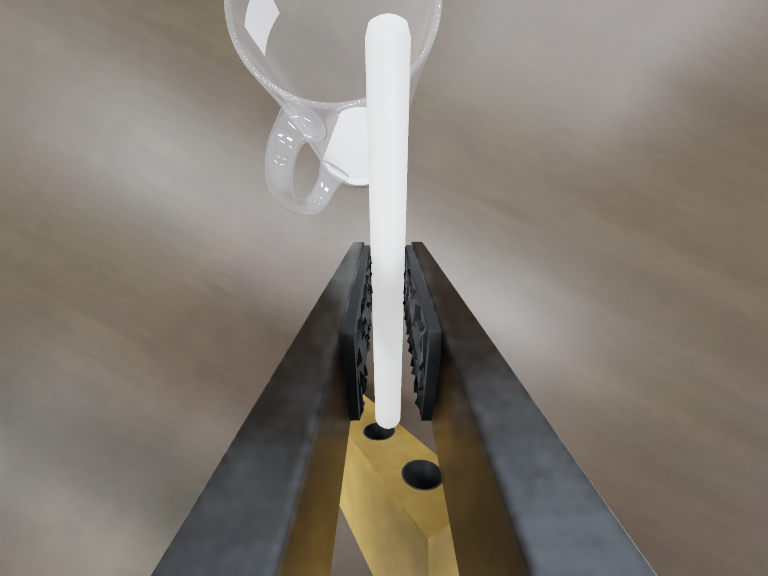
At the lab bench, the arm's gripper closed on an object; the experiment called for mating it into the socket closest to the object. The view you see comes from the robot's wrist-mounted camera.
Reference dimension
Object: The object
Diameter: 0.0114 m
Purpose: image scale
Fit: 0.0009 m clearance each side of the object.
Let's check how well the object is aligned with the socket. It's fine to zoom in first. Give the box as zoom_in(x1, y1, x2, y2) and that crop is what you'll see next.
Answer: zoom_in(330, 330, 460, 460)
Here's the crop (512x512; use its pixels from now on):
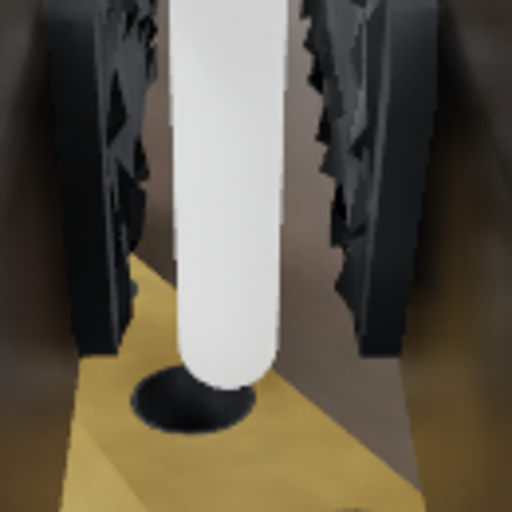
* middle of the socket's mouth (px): [193, 397]
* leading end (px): [227, 347]
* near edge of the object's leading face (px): [229, 392]
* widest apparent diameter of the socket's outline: 115 px
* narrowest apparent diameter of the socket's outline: 65 px
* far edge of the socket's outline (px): [193, 366]
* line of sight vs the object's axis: 37°
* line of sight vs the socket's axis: 60°
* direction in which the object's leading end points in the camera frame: [0.01, 0.90, 0.43]
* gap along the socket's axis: 4.5 mm
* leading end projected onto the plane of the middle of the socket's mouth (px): [228, 385]
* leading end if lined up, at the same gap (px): [192, 357]
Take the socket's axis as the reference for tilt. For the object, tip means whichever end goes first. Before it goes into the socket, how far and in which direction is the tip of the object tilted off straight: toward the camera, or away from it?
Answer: 25° away from the camera
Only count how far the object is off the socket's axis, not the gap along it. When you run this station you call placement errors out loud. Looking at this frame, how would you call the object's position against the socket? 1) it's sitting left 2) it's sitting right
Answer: 2
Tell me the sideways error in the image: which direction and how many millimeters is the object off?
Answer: Right, 4.1 mm
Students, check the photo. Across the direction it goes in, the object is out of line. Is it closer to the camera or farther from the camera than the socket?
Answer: Farther
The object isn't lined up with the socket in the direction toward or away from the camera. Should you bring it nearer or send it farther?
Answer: Nearer
